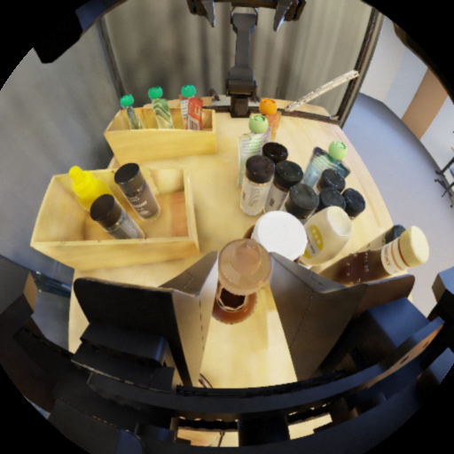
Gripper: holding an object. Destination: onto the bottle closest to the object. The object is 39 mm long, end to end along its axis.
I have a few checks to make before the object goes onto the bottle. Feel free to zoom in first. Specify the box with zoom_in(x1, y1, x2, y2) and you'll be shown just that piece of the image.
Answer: zoom_in(190, 210, 290, 310)
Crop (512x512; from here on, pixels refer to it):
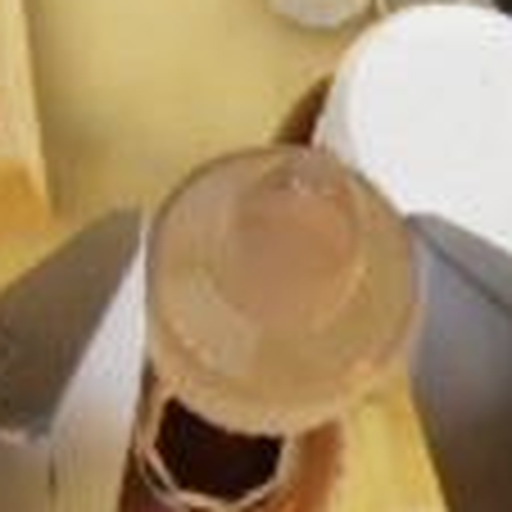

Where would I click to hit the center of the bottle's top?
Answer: (224, 431)

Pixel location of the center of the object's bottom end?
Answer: (267, 313)

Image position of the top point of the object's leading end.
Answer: (262, 199)

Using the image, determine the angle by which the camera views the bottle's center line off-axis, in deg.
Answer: 6

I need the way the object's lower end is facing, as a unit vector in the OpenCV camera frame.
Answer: [-0.03, 0.53, 0.85]

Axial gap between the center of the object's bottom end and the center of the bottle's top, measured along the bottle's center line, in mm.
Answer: Hard to tell from nearly end-on: about 19 to 35 mm. A side view would settle it.

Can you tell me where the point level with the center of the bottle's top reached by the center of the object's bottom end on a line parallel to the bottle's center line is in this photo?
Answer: (248, 358)

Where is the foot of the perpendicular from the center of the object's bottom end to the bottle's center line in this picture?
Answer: (236, 406)

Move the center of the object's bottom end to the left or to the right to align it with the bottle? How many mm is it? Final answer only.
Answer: 4 mm left

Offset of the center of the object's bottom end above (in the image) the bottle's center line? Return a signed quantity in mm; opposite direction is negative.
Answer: 11

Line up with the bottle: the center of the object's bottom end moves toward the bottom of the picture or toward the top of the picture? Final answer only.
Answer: down

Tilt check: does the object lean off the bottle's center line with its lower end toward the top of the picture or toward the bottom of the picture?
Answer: down

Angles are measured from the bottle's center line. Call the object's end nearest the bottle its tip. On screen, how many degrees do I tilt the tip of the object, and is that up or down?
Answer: 5°, up

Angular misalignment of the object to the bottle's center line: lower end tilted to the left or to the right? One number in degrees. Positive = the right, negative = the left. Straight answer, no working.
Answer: -1
